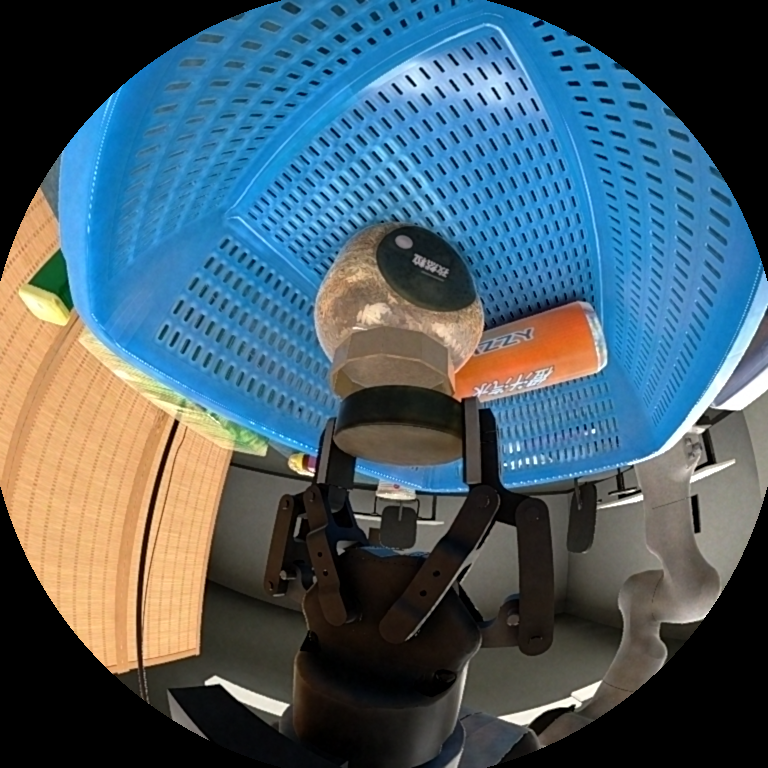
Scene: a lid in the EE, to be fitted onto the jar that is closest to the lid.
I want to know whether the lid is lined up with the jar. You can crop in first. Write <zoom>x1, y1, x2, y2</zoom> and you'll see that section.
<zoom>290, 290, 560, 560</zoom>
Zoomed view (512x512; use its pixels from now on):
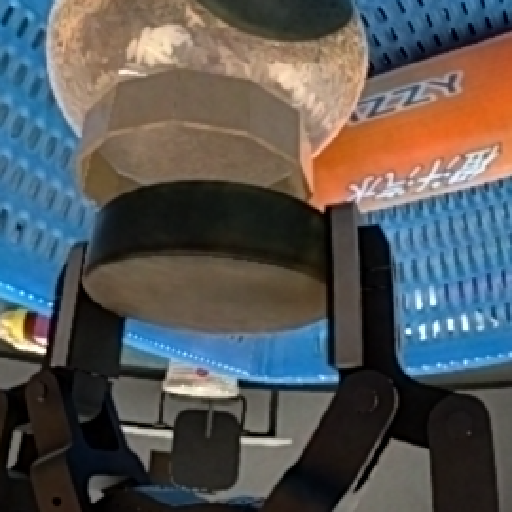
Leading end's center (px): (216, 241)
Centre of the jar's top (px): (190, 193)
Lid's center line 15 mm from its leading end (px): (211, 295)
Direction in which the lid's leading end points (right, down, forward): [0.10, -0.85, 0.51]
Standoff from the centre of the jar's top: 5.9 mm
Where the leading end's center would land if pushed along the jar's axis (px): (217, 221)
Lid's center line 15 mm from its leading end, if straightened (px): (211, 295)
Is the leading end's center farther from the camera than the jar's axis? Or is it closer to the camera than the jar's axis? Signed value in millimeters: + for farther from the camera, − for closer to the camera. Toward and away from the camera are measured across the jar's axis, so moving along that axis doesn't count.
14.7
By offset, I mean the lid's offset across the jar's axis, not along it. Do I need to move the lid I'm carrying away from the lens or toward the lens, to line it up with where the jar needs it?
I need to move it toward the lens.
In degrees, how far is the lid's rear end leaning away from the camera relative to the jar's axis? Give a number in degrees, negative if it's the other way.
-0.8
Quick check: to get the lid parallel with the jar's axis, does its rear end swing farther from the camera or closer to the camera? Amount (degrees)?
Farther, 0.8°
